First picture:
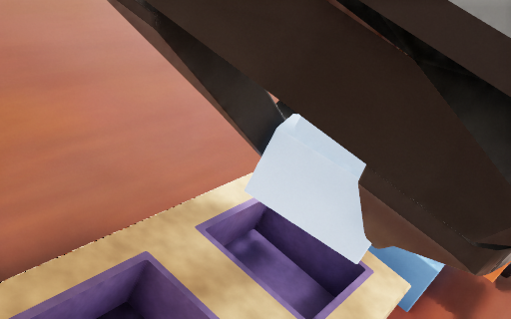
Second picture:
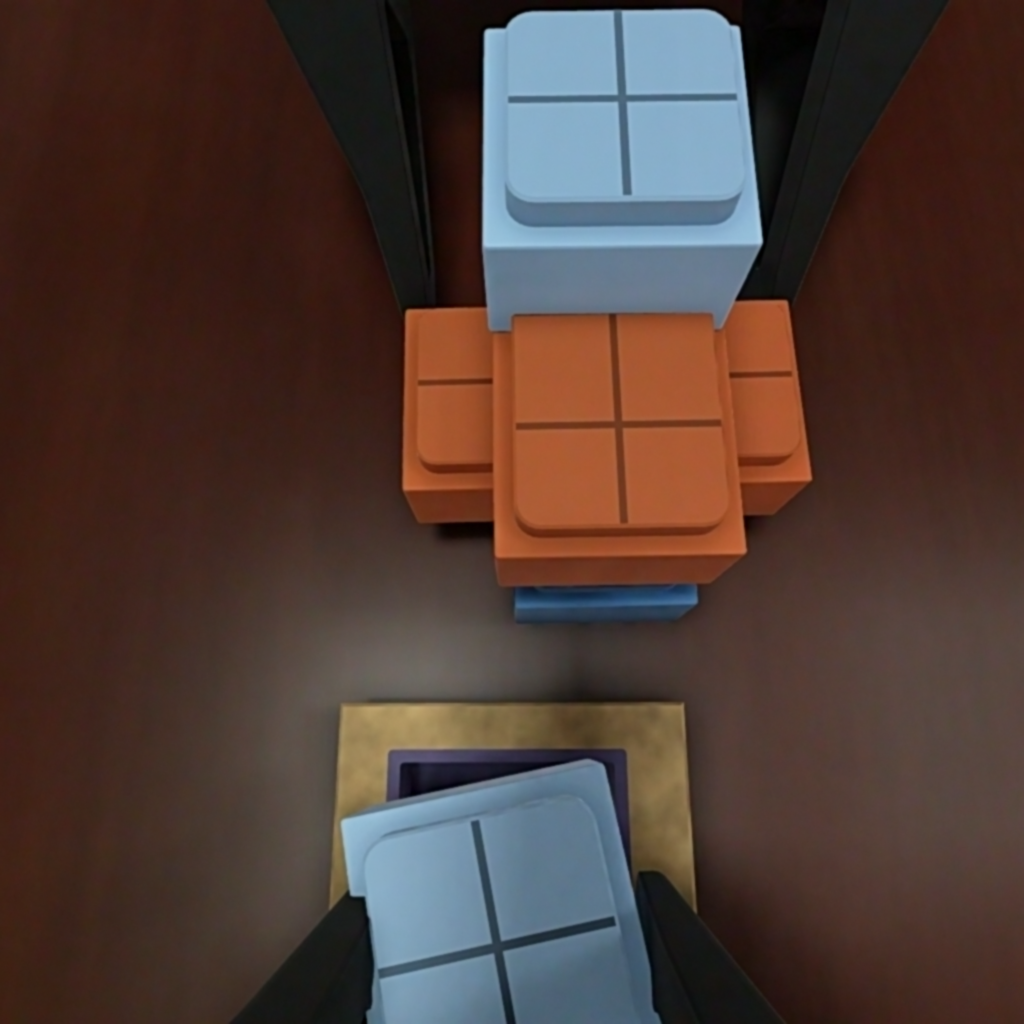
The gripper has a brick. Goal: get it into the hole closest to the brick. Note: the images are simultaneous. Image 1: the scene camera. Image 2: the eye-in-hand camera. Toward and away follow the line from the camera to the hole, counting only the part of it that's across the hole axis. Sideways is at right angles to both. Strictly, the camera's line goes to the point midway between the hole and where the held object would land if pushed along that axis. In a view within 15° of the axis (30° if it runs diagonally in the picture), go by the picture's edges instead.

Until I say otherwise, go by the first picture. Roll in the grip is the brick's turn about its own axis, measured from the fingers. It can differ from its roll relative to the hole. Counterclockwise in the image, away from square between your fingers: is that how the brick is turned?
Yes

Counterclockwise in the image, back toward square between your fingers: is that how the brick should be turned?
No

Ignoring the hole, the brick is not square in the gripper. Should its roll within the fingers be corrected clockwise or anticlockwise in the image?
Clockwise

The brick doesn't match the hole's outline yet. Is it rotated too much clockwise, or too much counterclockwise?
It's rotated too much counterclockwise.
